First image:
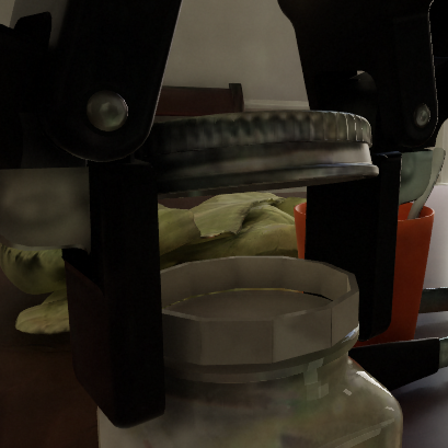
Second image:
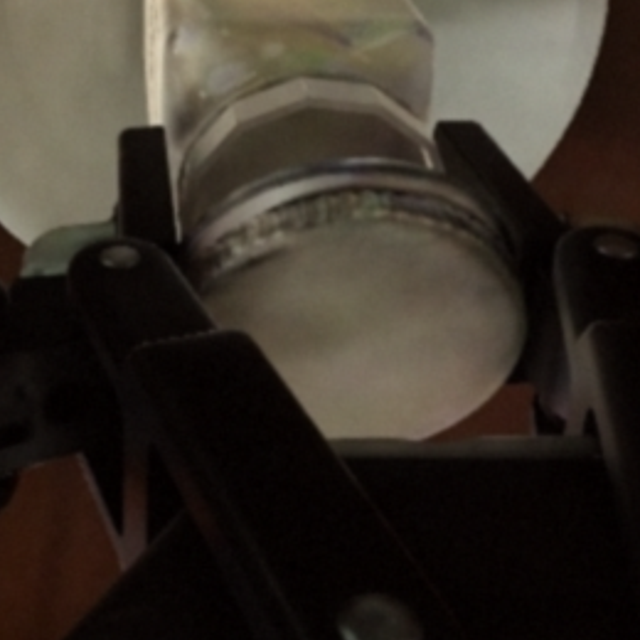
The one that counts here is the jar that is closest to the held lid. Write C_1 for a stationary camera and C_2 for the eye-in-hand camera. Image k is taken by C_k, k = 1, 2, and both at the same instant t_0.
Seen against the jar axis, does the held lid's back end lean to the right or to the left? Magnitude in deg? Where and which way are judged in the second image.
Left, 4°

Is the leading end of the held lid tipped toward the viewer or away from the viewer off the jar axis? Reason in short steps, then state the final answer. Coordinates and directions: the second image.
If it were straight, the held lid would be seen about 36° from end-on
It's seen about 46° from end-on
Its back end leans 46 - 36 = 10° away from the viewer, so its leading end points toward the viewer
Final answer: Toward

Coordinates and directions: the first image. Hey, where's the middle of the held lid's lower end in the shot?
(249, 190)

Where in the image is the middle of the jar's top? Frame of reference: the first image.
(250, 282)

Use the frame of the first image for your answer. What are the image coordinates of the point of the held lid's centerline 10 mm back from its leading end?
(243, 131)

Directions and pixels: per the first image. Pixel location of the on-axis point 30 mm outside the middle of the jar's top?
(249, 108)

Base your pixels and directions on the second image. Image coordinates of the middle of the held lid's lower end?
(336, 290)

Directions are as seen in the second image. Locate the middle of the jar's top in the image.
(316, 220)

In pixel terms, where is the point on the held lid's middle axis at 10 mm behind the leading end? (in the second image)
(349, 350)

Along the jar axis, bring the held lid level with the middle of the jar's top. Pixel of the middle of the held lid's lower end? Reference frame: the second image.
(314, 223)

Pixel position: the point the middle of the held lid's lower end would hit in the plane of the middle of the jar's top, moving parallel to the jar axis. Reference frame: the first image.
(250, 281)

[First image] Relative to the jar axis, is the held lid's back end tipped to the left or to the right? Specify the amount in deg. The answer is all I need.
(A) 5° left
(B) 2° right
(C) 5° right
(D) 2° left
A

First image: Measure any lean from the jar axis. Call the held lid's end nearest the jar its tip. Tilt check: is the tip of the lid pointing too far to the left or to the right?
right
